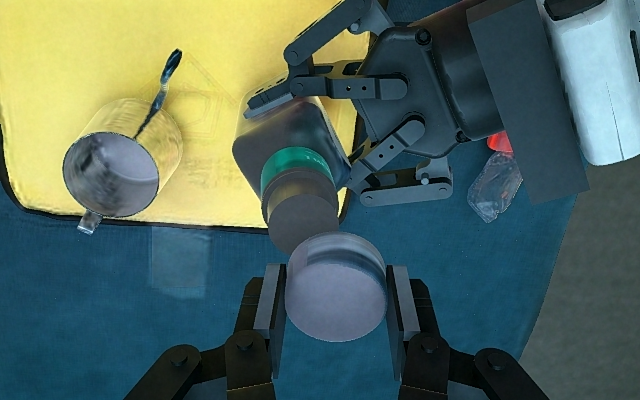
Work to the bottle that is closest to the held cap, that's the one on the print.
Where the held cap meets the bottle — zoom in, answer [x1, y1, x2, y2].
[190, 160, 370, 340]
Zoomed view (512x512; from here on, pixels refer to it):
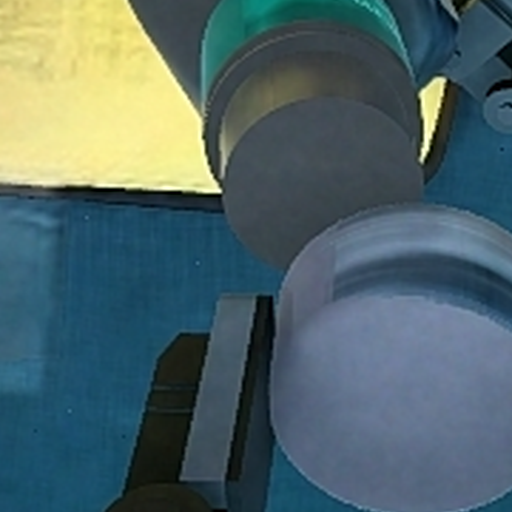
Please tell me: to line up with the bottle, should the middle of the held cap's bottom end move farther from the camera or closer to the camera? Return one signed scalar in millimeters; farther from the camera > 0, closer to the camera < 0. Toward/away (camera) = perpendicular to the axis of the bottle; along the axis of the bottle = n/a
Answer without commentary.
-9
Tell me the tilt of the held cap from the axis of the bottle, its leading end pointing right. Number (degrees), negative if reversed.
8
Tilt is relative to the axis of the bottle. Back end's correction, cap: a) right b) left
a
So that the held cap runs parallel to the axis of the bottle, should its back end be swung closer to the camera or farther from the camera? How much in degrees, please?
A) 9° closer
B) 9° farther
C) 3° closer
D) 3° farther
C
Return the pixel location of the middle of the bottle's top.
(323, 190)
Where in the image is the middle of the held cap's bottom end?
(415, 318)
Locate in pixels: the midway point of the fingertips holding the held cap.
(415, 376)
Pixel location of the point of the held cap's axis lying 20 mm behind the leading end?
(415, 412)
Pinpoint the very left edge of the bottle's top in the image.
(223, 208)
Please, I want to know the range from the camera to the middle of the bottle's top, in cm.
22.3 cm
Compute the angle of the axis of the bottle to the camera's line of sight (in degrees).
28°
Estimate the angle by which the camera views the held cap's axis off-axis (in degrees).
37°
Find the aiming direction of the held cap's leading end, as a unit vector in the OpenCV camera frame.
[0.03, -0.49, 0.87]
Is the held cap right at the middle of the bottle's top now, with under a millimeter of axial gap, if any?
no
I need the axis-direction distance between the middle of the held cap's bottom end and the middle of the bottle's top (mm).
27 mm
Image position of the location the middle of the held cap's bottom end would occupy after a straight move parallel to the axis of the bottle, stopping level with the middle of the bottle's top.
(395, 226)
